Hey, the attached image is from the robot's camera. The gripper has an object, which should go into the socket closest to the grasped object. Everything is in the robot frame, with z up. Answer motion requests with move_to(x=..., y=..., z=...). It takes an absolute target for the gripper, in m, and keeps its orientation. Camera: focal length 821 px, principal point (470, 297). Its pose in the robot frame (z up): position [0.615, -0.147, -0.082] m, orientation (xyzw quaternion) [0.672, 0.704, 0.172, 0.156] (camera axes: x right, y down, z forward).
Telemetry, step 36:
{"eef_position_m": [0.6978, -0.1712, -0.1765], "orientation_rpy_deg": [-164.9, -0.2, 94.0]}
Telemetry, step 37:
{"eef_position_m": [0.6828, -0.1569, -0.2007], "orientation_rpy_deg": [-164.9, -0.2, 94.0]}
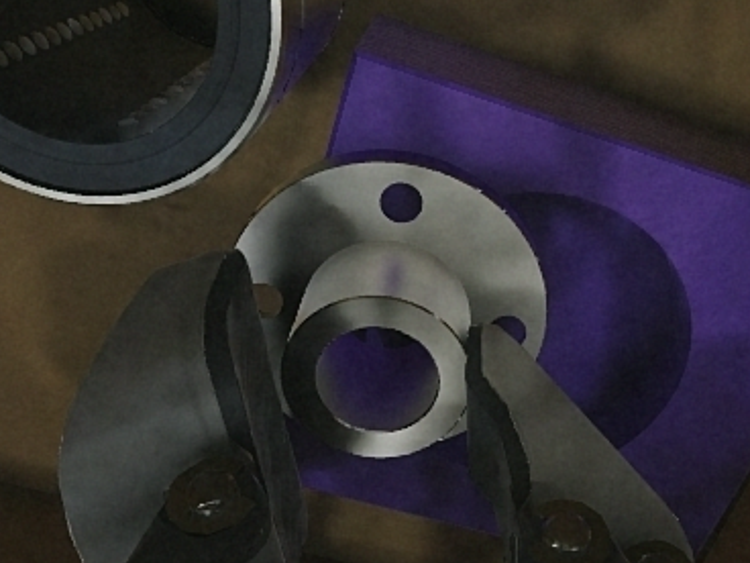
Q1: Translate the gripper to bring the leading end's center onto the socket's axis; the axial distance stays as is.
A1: move_to(x=0.6918, y=-0.1313, z=-0.2007)
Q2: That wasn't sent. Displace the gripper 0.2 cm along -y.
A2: move_to(x=0.6828, y=-0.1589, z=-0.2007)
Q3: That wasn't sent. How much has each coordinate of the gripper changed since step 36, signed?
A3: [-0.0150, 0.0143, -0.0242]
